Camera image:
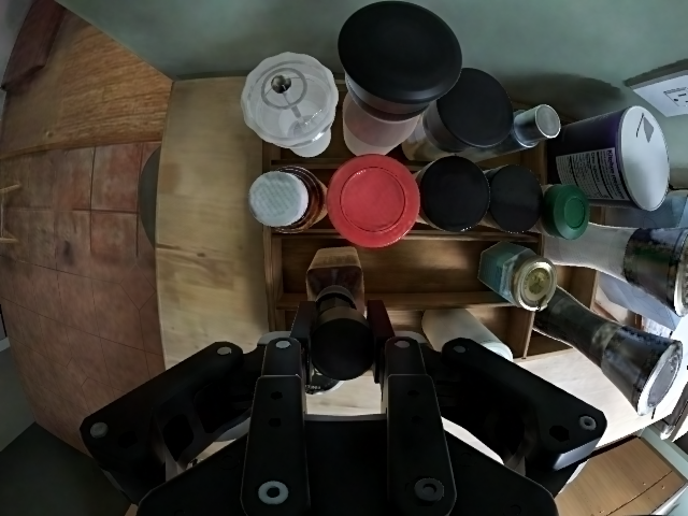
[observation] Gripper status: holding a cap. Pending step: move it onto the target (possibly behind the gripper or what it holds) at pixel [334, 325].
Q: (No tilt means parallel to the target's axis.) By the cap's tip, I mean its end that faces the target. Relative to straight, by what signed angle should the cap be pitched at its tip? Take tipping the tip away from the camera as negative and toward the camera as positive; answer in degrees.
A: +5°
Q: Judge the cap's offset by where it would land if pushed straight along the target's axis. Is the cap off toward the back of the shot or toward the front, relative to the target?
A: Toward the front
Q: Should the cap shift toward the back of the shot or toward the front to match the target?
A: Toward the back
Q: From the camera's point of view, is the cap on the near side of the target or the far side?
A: The near side.
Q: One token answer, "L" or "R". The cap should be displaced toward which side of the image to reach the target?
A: L
